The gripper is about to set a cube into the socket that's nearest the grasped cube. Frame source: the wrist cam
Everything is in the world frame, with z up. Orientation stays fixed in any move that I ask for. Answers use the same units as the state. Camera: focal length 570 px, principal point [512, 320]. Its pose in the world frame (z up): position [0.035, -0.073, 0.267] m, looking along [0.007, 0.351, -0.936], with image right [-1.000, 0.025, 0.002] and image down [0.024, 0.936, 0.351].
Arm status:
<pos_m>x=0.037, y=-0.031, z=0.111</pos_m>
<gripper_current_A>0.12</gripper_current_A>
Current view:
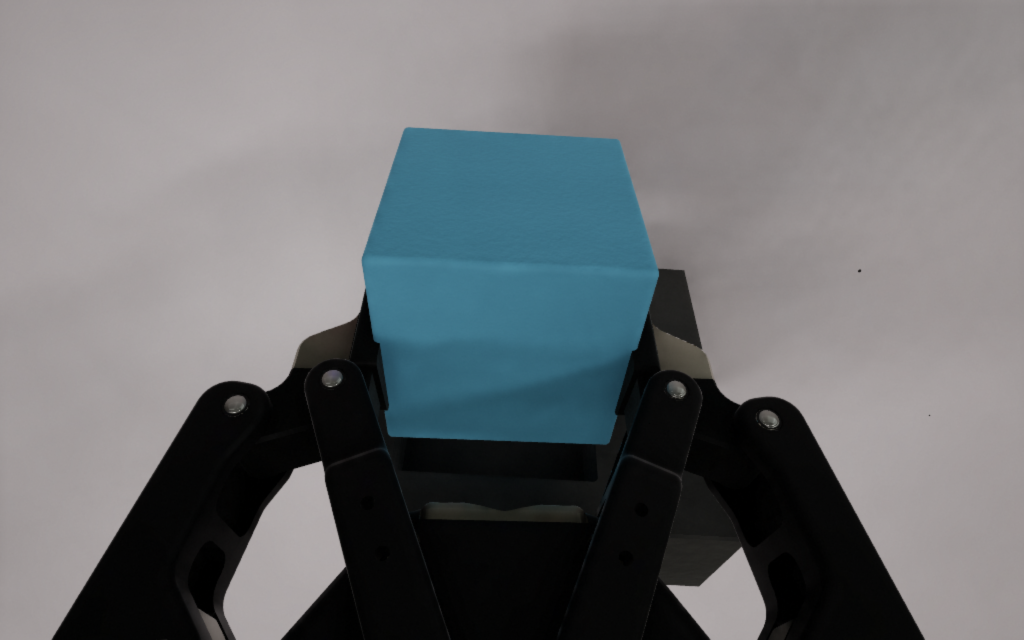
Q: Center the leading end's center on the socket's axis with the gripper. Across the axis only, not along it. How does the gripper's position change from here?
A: x=0.000, y=-0.002, z=-0.003

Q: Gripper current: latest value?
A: 0.12 A

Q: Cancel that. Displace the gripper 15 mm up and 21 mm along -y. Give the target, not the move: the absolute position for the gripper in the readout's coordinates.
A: x=0.037, y=-0.052, z=0.126
